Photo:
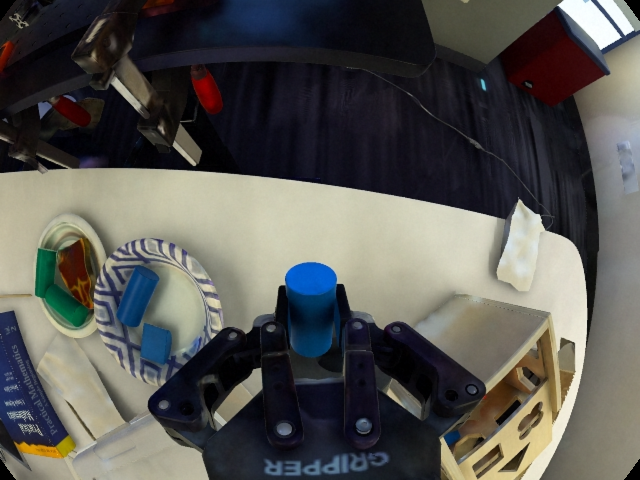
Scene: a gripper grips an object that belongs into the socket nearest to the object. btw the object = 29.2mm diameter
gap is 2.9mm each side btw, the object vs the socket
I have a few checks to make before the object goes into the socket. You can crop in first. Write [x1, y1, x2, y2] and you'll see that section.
[210, 230, 390, 410]
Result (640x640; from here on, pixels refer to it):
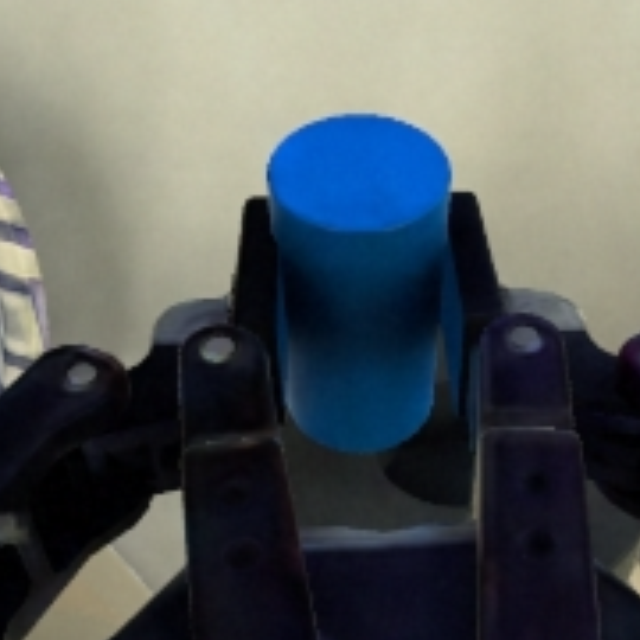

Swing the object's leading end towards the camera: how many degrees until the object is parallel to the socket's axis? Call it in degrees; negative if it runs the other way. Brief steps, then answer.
Leading end at (359,394)
50 mm back along its center line: (359,212)
If it were straight, that would be at (354,197)
The difference has a component of 14.9 px nearer to the camera
At about 3.65 px/mm, that's 14.9 / 3.65 = 4.1 mm
Its rear end leans asin(4.1 / 50) = 5° that way, so its leading end points further from the camera
Final answer: 5

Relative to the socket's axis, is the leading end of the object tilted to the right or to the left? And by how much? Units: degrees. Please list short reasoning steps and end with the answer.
Leading end at (359,394)
50 mm back along its center line: (359,212)
If it were straight, that would be at (354,197)
The difference has a component of 6.0 px to the right
At about 6.01 px/mm, that's 6.0 / 6.01 = 1.0 mm
Its rear end leans asin(1.0 / 50) = 1° that way, so its leading end points to the left
Final answer: 1 deg left

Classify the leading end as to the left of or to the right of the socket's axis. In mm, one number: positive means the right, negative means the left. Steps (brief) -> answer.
Leading end at (359,394), socket at (455,440)
Gap along the axis ≈ 16.5 mm
Pushed straight in, it lands at (361,443)
Its miss has a component of 94.5 px to the left
Scale that way ≈ 4.73 px/mm
Offset = 94.5 / 4.73 = 20.0 mm
Final answer: -20.0

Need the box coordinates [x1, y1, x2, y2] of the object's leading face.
[286, 339, 432, 453]

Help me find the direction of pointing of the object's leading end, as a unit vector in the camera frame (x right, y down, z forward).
[-0.02, 0.85, 0.53]
